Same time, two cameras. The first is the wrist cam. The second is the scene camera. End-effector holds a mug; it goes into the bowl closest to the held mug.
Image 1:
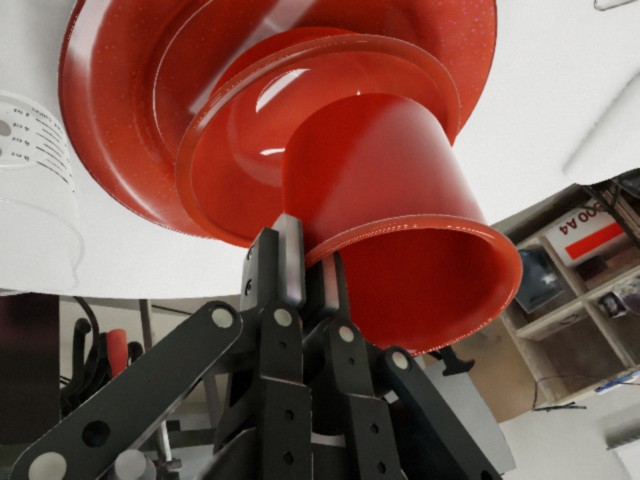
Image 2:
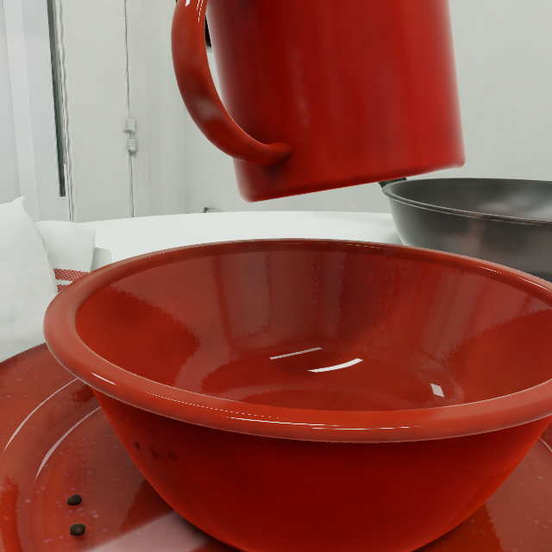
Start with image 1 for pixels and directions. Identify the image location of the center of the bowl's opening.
(323, 169)

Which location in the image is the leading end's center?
(363, 163)

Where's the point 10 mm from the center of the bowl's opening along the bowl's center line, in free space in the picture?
(328, 181)

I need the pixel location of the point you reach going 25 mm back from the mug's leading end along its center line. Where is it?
(372, 199)

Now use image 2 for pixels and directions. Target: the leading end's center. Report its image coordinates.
(350, 186)

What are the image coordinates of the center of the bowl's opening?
(320, 294)

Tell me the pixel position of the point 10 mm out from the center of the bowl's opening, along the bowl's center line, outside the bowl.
(322, 264)

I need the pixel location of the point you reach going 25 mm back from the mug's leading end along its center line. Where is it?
(340, 115)

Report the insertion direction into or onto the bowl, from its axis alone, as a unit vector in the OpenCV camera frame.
[-0.03, 0.96, 0.27]

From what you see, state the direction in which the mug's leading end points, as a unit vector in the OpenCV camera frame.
[0.16, 0.98, 0.13]

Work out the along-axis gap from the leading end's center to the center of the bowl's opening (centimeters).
3.05

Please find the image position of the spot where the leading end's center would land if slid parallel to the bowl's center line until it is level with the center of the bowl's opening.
(345, 268)

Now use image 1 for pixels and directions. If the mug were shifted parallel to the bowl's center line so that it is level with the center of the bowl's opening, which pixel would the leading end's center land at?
(343, 121)

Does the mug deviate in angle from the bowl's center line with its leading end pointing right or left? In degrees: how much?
8.2 degrees right

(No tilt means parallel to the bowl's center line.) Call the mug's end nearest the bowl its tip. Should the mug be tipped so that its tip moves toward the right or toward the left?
Its tip should move toward the left.

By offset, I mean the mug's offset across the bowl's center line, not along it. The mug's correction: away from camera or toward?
Away from the camera.

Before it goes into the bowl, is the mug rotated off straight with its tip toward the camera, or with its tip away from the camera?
It's rotated with its tip away from the camera.

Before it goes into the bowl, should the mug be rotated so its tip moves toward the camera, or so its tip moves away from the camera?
It should be rotated so its tip moves toward the camera.
